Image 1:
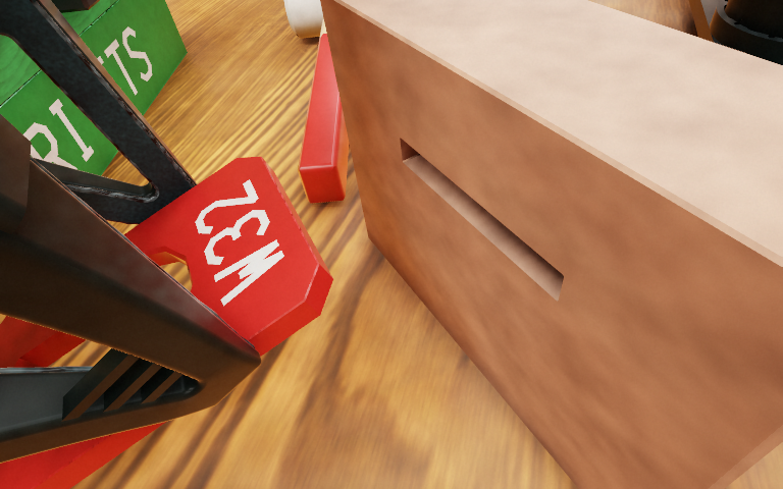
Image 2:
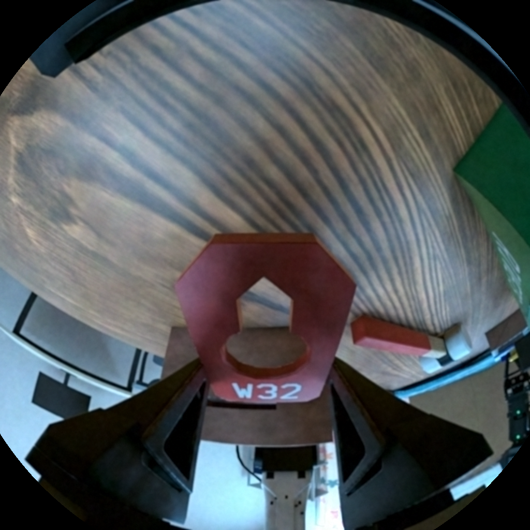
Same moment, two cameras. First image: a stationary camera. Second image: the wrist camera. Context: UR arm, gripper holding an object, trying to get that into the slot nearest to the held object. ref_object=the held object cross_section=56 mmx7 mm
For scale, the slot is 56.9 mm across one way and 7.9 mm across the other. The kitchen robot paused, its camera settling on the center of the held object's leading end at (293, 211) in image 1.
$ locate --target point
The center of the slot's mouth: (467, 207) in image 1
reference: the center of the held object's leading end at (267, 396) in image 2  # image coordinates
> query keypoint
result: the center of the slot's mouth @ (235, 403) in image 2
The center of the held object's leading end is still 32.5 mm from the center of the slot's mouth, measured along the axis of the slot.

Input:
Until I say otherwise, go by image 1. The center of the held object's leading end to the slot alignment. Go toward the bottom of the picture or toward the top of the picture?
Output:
Down
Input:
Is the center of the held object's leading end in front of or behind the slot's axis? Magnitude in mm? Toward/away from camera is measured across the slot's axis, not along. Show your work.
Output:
Image 1: leading end at (293, 211), slot at (467, 207)
Image 2: leading end at (267, 396), slot at (235, 403)
Let g be the gap along the axis, d the offset away from image 1's camera, and s the offset downward in image 1
s ≈ -16.6 mm
In image 1 it looks 36.9 mm out along the axis: 0.89 g + 0.45 d + 0.04 s = 36.9
In image 2 it looks -11.4 mm across the axis (down is positive): -0.93 d - 0.37 s = -11.4
Solving: g = 32.7 mm, d = 18.9 mm
=> Behind, 18.9 mm
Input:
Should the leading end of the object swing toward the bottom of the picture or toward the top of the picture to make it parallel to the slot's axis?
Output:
Down
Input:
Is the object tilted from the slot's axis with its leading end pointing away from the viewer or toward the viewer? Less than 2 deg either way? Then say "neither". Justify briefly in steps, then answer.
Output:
If it were straight, the object would be seen about 82° from end-on
It's seen about 96° from end-on
Its back end leans 96 - 82 = 14° away from the viewer, so its leading end points toward the viewer
=> Toward
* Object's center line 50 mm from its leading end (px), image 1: (119, 331)
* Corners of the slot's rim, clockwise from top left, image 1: (399, 137), (564, 275), (557, 302), (402, 162)
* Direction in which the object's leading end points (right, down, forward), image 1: [0.82, -0.57, 0.02]
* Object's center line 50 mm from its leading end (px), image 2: (266, 343)
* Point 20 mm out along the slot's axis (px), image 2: (229, 400)
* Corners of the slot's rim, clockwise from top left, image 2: (199, 395), (276, 399), (276, 409), (198, 405)
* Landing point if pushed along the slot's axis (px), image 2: (271, 402)
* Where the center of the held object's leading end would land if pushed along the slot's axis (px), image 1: (408, 159)
